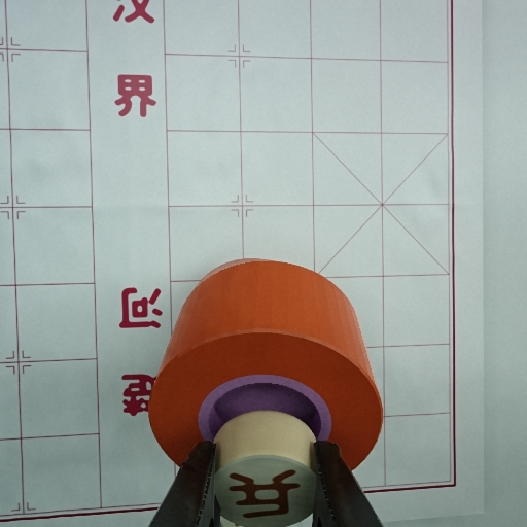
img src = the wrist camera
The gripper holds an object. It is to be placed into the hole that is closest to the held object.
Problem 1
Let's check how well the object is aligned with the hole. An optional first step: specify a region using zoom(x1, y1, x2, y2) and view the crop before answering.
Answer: zoom(170, 327, 370, 527)
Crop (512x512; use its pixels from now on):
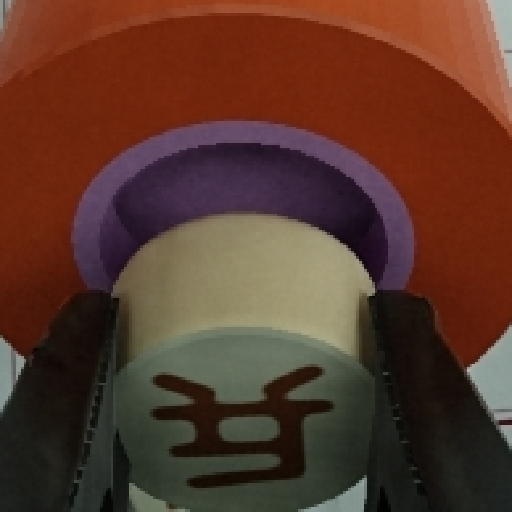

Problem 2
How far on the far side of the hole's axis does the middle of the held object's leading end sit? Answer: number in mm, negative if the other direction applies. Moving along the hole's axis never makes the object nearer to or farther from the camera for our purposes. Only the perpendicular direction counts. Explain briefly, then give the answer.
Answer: Leading end at x=244, y=304, hole at x=242, y=250
Gap along the axis ≈ 4.0 mm
Pushed straight in, it lands at x=245, y=269
Its miss has a component of 18.2 px further from the camera
Scale that way ≈ 7.29 px/mm
Offset = 18.2 / 7.29 = 2.5 mm
=> 2.5

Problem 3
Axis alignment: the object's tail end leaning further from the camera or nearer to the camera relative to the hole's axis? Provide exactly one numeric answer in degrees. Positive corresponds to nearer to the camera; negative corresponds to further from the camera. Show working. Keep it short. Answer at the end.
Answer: Leading end at x=244, y=304
10 mm back along its center line: x=244, y=403
If it were straight, that would be at x=240, y=405
The difference has a component of 1.9 px nearer to the camera
At about 7.49 px/mm, that's 1.9 / 7.49 = 0.3 mm
Its tail end leans asin(0.3 / 10) = 2° that way, so its leading end points further from the camera
=> 2

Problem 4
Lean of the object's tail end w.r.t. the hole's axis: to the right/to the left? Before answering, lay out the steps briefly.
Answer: Leading end at x=244, y=304
10 mm back along its center line: x=244, y=403
If it were straight, that would be at x=240, y=405
The difference has a component of 3.3 px to the right
At about 11.78 px/mm, that's 3.3 / 11.78 = 0.3 mm
Its tail end leans asin(0.3 / 10) = 2° that way, so its leading end points to the left
=> Right
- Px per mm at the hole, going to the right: 10.5
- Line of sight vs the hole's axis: 49 degrees
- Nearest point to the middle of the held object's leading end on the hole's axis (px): x=241, y=286
